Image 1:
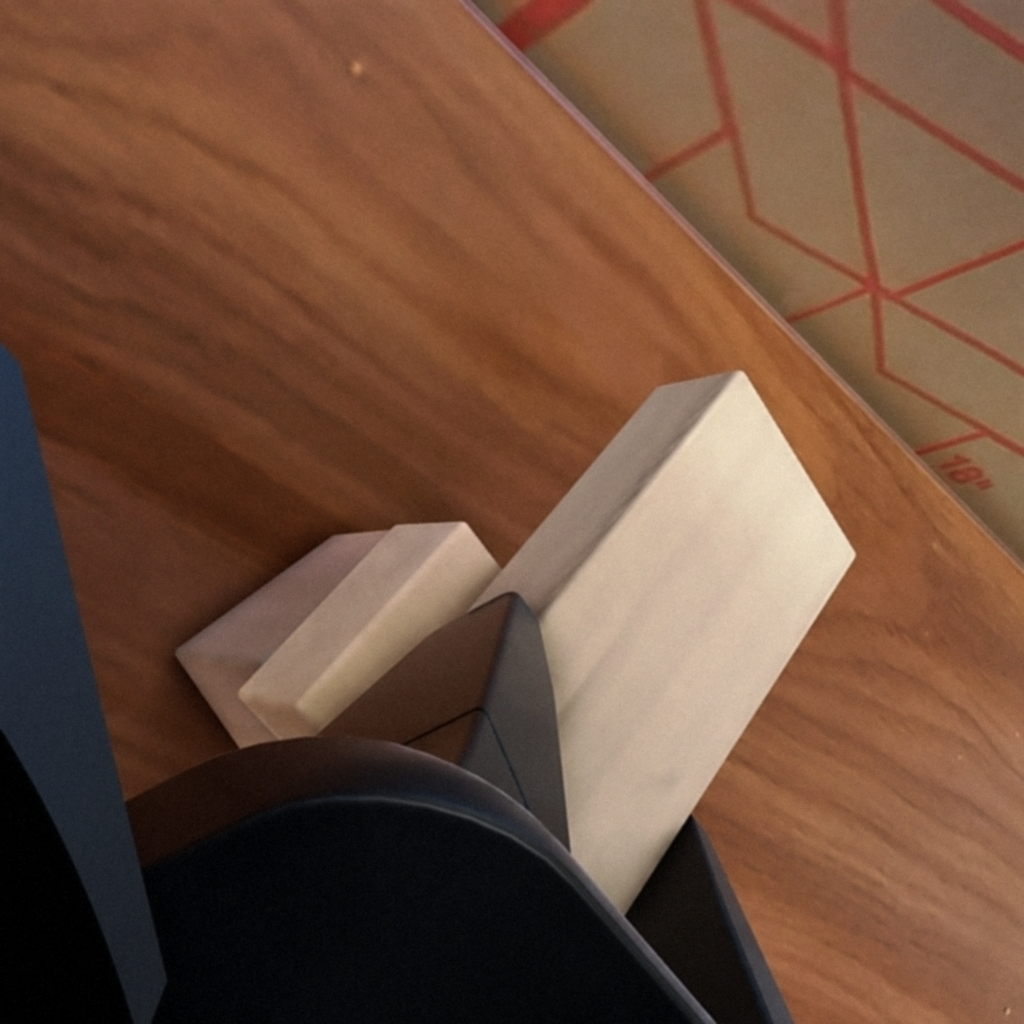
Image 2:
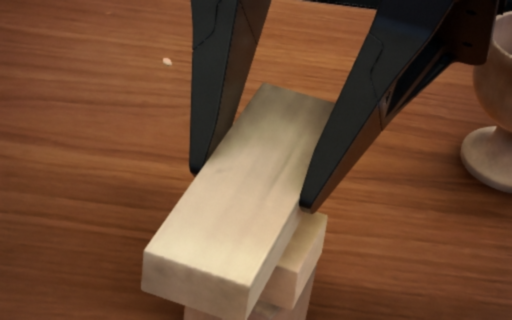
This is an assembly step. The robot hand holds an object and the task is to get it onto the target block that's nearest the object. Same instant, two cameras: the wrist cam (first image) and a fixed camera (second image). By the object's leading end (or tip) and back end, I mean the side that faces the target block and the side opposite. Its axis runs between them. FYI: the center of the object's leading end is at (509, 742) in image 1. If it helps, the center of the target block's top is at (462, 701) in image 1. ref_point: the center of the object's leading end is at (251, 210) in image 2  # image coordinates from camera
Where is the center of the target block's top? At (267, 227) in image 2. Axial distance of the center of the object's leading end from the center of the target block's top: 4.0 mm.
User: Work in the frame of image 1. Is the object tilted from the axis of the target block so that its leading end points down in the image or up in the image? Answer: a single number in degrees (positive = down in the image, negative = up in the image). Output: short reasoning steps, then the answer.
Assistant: Leading end at (509, 742)
10 mm back along its center line: (566, 754)
If it were straight, that would be at (566, 754)
The difference has a component of 0.7 px up in the image
At about 9.98 px/mm, that's 0.7 / 9.98 = 0.1 mm
Its back end leans asin(0.1 / 10) = 1° that way, so its leading end points down in the image
=> 1
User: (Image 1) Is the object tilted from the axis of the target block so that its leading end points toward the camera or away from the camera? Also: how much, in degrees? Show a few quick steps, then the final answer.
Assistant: If it were straight, the object would be seen about 37° from end-on
It's seen about 37° from end-on
Its back end leans 37 - 37 = 0°
=> 0°
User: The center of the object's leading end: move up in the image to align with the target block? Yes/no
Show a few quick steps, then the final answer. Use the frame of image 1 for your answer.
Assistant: Leading end at (509, 742), target block at (462, 701)
Gap along the axis ≈ 4.0 mm
Pushed straight on, it lands at (488, 737)
Its miss has a component of 30.3 px down in the image
Scale that way ≈ 9.13 px/mm
Offset = 30.3 / 9.13 = 3.3 mm
=> Yes
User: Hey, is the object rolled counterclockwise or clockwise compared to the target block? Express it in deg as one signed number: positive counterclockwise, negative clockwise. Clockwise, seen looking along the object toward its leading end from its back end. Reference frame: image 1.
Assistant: 1
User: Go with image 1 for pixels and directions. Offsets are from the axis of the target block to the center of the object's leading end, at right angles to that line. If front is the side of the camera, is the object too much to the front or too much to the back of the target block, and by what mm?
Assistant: Too much to the back, 4.4 mm.
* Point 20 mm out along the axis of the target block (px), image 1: (576, 722)
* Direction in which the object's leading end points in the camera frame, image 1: [-0.59, 0.04, 0.81]
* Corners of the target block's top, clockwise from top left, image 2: (238, 184), (330, 214), (298, 273), (200, 240)
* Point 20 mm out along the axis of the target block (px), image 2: (275, 172)
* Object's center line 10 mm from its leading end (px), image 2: (255, 183)
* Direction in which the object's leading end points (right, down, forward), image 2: [-0.11, 0.79, 0.60]
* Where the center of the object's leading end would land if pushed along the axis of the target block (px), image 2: (250, 220)
